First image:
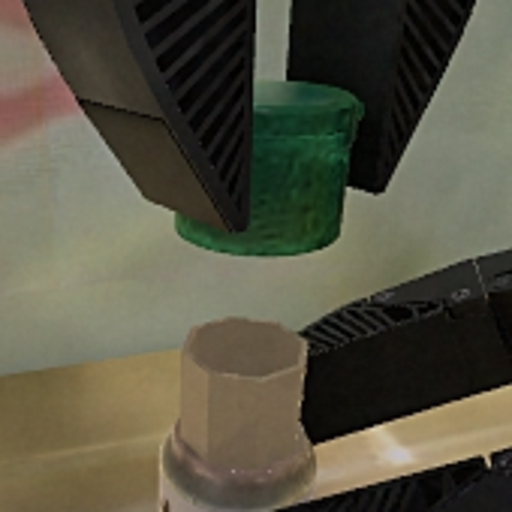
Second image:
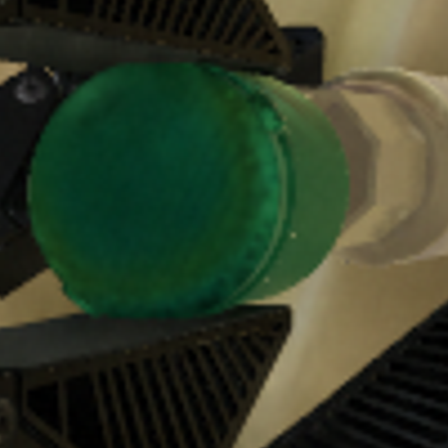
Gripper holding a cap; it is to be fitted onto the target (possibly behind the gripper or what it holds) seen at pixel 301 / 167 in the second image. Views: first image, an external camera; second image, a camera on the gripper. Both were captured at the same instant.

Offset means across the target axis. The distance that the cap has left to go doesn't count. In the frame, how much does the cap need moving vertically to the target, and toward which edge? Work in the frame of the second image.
3.1 mm, toward the top edge
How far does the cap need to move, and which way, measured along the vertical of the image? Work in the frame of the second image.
3.1 mm toward the top
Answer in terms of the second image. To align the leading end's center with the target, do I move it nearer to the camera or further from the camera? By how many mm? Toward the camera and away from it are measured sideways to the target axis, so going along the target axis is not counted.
further, 2.4 mm
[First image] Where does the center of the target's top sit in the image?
[246, 346]
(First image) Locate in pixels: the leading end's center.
[256, 227]
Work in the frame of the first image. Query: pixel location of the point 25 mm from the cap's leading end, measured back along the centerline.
[263, 97]
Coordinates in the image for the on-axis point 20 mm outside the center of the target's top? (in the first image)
[251, 260]
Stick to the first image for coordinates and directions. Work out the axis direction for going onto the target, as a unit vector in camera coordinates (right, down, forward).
[-0.03, 0.87, 0.49]
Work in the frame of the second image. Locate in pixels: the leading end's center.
[241, 187]
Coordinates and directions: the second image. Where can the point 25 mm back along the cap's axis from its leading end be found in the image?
[153, 190]
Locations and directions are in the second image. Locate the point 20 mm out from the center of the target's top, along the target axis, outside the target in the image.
[243, 166]
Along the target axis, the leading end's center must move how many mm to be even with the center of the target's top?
25.5 mm
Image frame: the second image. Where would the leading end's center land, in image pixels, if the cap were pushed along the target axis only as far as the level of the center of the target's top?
[315, 185]
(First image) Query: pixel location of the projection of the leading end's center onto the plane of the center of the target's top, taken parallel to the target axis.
[249, 337]
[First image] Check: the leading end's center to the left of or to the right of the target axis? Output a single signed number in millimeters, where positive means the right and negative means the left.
0.5
